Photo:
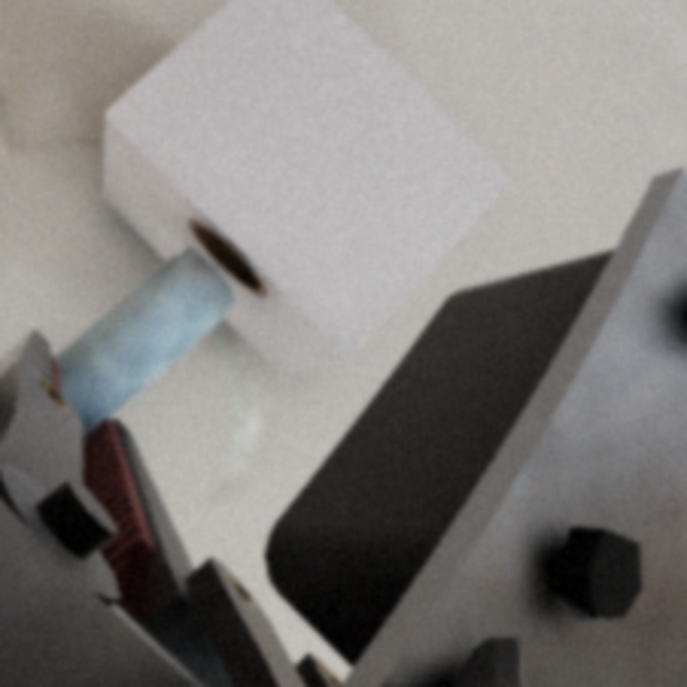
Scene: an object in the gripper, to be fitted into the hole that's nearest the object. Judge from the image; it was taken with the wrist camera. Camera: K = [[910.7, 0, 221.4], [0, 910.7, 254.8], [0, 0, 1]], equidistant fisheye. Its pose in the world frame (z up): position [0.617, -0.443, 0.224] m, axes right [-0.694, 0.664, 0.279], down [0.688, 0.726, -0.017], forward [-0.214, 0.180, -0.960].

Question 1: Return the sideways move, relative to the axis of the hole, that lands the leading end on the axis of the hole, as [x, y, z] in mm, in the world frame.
[0.0, -1.2, 5.7]
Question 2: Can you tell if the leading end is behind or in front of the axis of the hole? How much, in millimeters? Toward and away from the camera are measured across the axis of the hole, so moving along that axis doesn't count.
Can't tell exactly from this view: somewhere between 1.0 mm in front and 11.0 mm behind. I'd look again from closer, or from another side.
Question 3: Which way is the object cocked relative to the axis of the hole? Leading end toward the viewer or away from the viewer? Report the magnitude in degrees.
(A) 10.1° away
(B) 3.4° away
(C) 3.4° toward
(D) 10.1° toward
C
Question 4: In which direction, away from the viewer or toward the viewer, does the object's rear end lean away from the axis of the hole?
away
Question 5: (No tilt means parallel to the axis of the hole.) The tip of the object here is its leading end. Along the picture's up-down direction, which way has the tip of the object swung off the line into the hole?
Downward
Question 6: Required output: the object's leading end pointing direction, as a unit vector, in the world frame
[-1.00, 0.05, 0.07]
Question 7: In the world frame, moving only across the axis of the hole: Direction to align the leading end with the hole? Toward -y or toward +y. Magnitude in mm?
1.2 mm -y
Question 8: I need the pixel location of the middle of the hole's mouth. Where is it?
x=227, y=258
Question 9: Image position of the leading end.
x=214, y=272
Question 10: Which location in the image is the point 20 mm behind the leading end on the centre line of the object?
x=138, y=338
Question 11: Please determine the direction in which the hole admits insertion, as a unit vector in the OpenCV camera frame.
[0.69, -0.69, 0.21]
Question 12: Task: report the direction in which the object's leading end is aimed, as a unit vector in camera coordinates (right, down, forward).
[0.75, -0.65, 0.15]
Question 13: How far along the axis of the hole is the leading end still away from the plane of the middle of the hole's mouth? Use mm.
2.5 mm
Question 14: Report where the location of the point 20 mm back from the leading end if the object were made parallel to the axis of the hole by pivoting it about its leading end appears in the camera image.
x=142, y=343
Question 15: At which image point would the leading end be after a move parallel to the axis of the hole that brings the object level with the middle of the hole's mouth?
x=223, y=263
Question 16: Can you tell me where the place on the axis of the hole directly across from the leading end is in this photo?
x=218, y=267
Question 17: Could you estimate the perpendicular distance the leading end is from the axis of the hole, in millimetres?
5.9
